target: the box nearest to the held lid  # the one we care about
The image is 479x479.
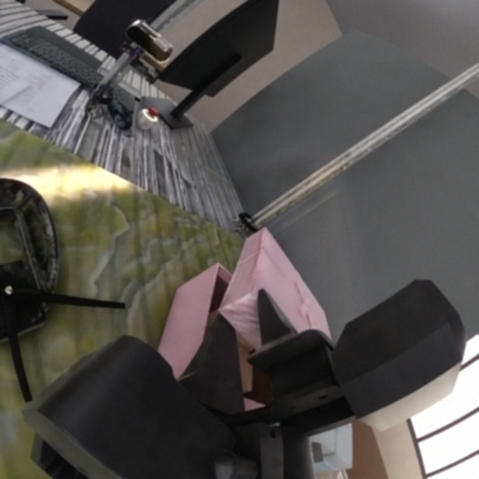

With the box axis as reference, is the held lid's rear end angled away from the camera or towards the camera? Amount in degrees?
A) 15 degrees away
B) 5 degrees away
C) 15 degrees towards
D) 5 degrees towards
B
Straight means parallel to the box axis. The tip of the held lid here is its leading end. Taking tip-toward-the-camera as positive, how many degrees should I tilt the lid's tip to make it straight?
-5 degrees
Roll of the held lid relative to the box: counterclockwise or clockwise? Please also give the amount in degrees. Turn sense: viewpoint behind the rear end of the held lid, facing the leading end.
14 degrees clockwise
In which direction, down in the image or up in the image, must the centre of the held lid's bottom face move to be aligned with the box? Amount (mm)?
11.8 mm down
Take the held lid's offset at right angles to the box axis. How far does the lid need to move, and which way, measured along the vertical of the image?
11.8 mm toward the bottom
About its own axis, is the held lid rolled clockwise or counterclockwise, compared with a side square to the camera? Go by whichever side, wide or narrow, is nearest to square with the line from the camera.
counterclockwise
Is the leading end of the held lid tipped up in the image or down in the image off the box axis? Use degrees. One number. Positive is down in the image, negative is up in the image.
1
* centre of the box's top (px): (255, 341)
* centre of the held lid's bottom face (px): (279, 318)
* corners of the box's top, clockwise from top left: (217, 261), (285, 321), (293, 417), (193, 376)
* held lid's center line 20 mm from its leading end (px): (296, 310)
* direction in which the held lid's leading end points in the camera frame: [-0.79, 0.53, 0.30]
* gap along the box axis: 39.4 mm
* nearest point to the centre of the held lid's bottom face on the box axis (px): (284, 328)
